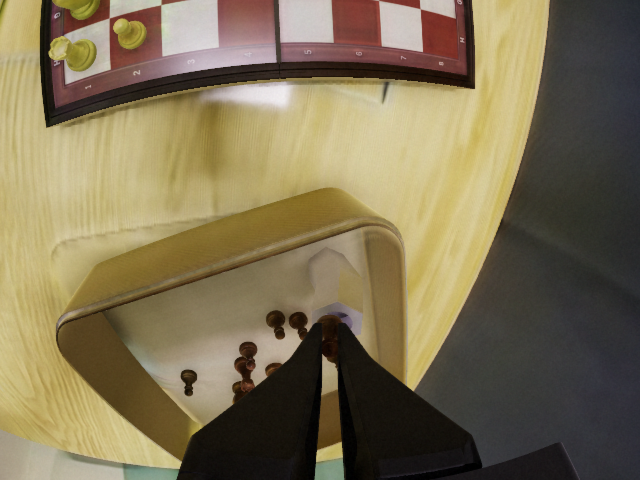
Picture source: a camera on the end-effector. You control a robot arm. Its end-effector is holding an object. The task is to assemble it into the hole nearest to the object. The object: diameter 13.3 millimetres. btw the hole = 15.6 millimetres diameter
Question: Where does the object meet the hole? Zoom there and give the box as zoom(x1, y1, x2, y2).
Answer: zoom(250, 250, 390, 390)
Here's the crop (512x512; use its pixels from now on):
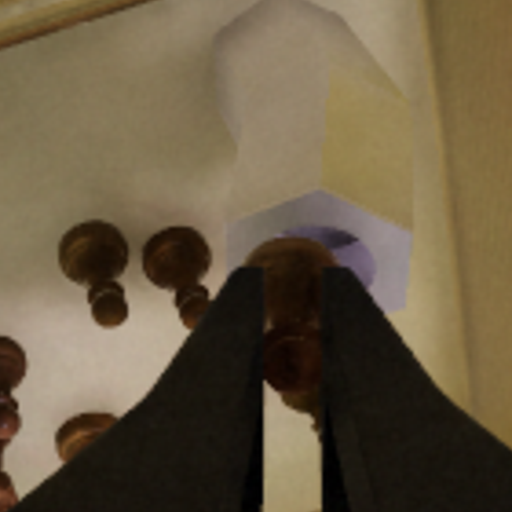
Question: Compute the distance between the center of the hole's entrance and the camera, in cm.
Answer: 14.5 cm
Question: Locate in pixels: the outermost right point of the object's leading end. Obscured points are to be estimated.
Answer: (345, 283)
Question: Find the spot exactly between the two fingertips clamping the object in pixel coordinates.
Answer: (292, 308)
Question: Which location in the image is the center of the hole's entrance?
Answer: (317, 268)
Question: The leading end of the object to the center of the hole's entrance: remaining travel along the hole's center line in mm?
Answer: 11 mm
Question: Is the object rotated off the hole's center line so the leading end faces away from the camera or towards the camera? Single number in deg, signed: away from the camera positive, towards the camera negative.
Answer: 12
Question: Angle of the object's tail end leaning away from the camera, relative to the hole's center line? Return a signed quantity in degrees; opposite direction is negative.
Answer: -12
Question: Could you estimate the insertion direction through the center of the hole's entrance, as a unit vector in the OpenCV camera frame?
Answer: [0.11, -0.47, 0.88]
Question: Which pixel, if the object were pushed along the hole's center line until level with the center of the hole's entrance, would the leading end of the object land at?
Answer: (297, 223)
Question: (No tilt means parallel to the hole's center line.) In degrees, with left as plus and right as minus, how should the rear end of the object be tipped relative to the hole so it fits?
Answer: +4°
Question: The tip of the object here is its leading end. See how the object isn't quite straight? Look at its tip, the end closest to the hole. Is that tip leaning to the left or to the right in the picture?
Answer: Left
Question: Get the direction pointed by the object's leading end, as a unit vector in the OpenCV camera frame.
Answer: [0.03, -0.27, 0.96]
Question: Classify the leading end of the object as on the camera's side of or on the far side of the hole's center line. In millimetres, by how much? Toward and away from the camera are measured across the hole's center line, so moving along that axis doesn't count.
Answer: 8 mm to the camera's side
